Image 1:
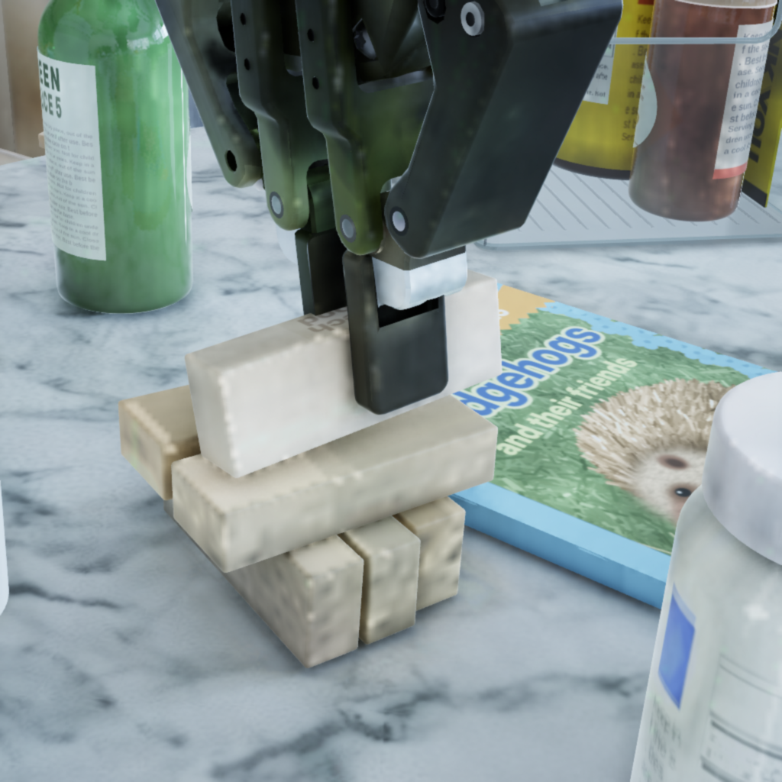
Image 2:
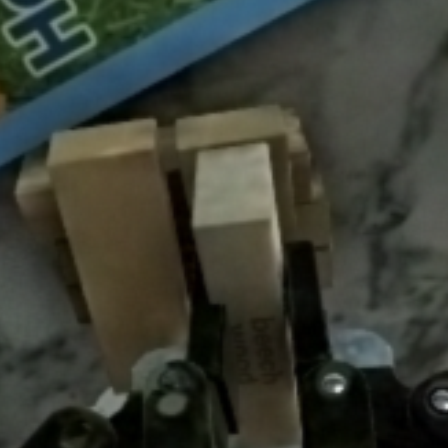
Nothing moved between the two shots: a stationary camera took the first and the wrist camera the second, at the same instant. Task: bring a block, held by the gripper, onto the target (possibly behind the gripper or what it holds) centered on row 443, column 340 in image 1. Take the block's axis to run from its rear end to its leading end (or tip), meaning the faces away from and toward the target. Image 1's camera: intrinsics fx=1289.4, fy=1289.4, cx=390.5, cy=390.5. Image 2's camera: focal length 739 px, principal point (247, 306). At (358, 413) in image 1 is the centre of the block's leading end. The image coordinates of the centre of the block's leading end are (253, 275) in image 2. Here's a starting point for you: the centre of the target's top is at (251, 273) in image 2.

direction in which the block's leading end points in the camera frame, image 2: [0.00, -0.71, 0.71]
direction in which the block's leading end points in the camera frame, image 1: [0.08, 0.90, 0.42]
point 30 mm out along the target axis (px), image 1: (344, 325)
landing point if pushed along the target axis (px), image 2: (251, 259)
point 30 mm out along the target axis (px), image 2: (265, 354)
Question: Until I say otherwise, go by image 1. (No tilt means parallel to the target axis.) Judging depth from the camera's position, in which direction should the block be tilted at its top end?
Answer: Toward the camera's position
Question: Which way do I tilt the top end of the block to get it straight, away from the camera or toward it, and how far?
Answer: Toward the camera, 3 degrees
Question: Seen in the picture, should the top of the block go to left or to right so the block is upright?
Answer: right
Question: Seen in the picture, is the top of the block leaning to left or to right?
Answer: left
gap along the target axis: 0.007 m
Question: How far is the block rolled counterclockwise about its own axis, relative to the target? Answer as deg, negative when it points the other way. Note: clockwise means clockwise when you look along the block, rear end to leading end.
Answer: 1
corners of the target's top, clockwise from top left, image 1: (166, 461), (437, 383), (502, 426), (222, 516)
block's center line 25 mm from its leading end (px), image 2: (254, 352)
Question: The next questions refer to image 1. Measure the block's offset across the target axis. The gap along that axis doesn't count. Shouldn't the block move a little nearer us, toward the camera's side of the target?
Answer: Yes
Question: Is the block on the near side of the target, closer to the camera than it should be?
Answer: No
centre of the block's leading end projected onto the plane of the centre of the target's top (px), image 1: (357, 439)
